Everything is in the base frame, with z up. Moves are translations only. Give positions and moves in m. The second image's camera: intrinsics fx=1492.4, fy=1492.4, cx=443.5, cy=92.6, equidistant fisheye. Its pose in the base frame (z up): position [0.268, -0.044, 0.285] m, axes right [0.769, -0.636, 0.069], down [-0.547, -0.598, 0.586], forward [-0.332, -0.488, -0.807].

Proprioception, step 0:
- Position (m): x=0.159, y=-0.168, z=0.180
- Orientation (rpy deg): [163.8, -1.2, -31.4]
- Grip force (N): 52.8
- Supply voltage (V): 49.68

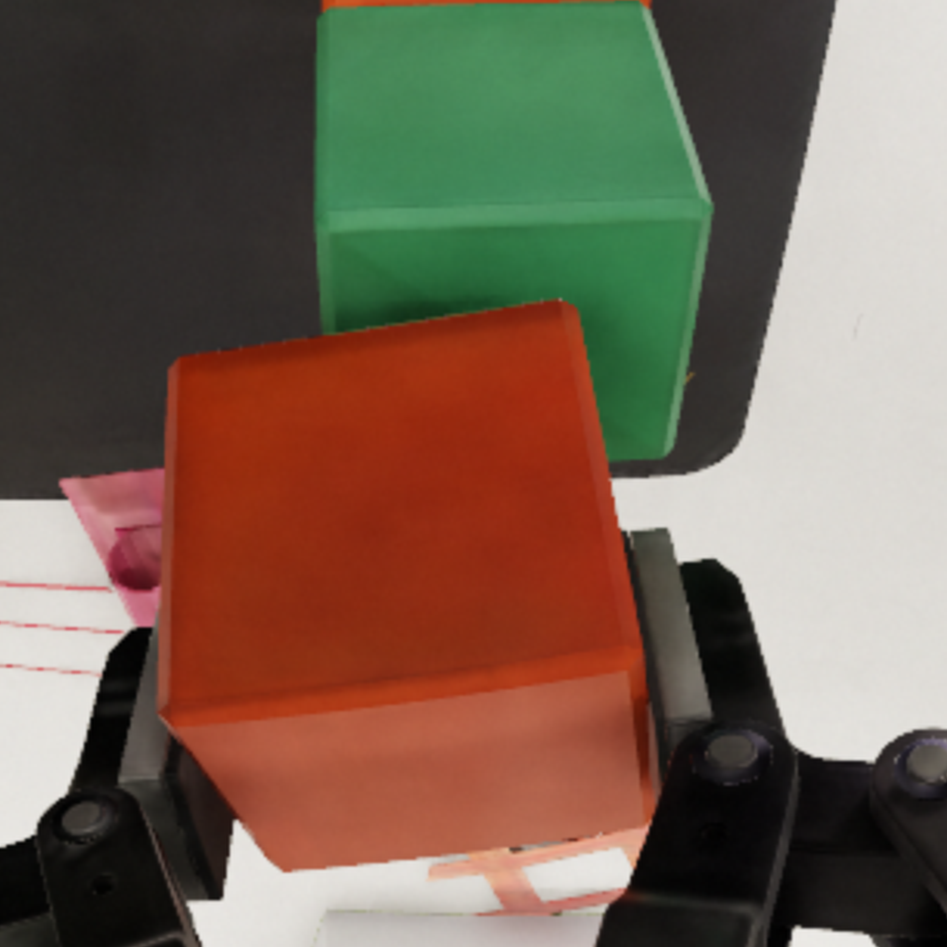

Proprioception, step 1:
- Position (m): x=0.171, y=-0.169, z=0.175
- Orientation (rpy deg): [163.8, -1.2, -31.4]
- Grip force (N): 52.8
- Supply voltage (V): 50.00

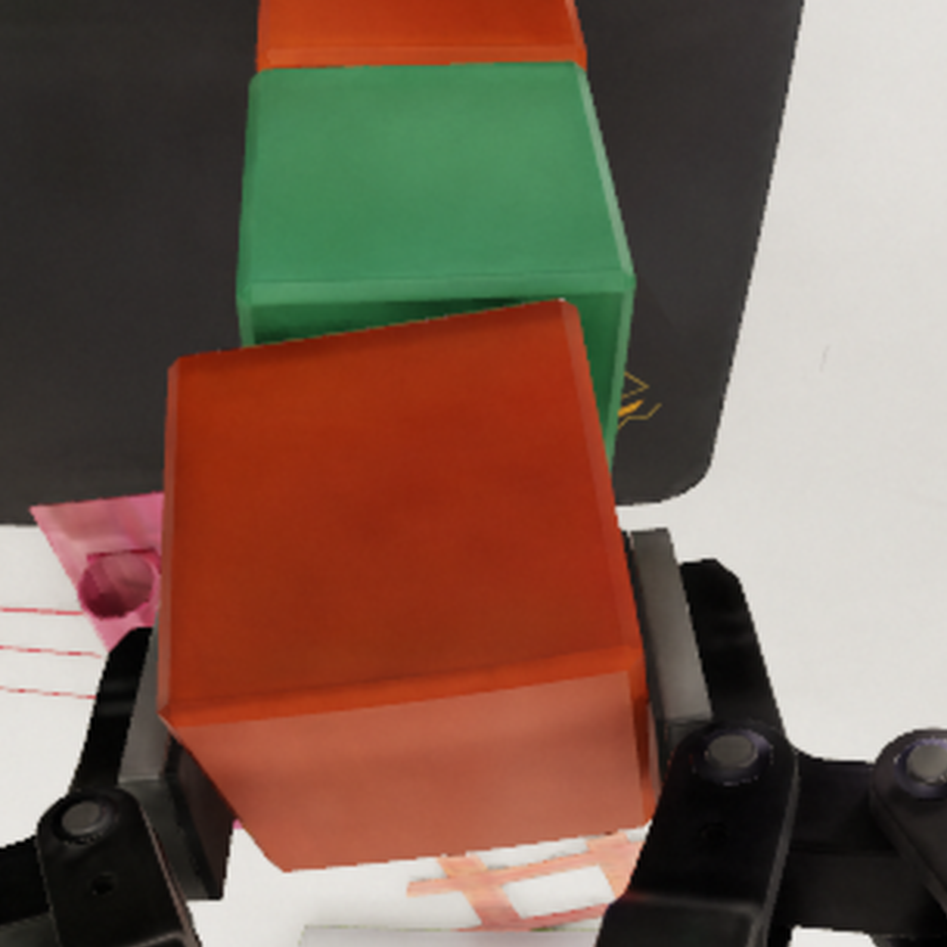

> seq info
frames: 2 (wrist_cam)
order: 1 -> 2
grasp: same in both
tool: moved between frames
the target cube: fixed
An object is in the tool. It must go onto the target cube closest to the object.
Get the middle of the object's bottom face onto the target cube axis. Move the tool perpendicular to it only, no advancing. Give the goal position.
x=0.175, y=-0.172, z=0.175
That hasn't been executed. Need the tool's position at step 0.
x=0.159, y=-0.168, z=0.180
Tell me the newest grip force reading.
52.8 N
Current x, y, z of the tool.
x=0.171, y=-0.169, z=0.175
